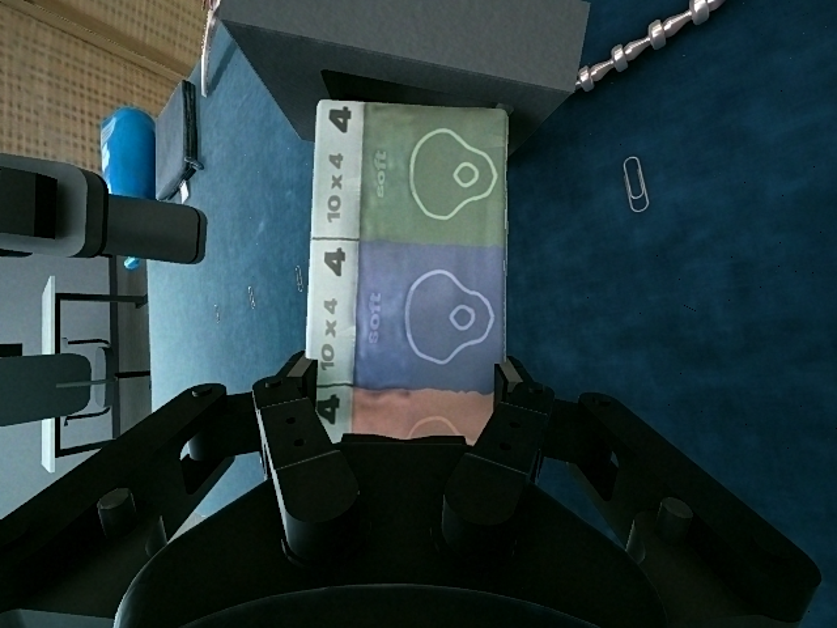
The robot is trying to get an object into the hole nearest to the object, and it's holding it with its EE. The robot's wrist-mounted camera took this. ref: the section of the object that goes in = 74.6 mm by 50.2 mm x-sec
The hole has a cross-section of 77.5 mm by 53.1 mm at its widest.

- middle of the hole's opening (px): (415, 117)
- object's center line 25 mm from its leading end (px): (410, 189)
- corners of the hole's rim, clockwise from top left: (319, 67), (516, 106), (481, 152), (339, 125)
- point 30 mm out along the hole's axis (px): (406, 184)
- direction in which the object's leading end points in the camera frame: [0.03, -1.00, 0.04]
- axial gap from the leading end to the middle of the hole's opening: 9.7 mm
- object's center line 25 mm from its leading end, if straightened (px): (404, 191)
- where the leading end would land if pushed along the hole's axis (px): (415, 112)
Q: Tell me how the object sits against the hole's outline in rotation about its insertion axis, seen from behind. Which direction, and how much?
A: Counterclockwise, 4 degrees
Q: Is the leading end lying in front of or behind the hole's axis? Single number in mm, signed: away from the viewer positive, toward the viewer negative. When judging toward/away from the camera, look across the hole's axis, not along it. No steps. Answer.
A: -4.9
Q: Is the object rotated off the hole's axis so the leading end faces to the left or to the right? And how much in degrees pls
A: 6° left
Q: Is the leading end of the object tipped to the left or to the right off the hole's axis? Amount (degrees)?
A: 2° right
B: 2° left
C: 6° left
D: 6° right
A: C
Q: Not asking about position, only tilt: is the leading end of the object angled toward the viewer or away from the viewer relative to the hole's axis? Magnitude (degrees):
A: 9° away
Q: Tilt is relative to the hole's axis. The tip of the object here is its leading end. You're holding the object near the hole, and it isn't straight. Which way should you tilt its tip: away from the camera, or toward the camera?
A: toward
